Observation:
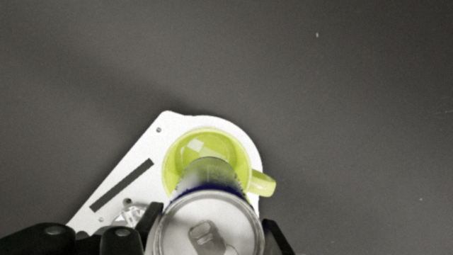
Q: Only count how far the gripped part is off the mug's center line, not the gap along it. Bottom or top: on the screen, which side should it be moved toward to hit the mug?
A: top

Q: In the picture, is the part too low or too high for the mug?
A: It's too low in the picture.

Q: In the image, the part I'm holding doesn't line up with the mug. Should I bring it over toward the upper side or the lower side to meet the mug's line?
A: upper
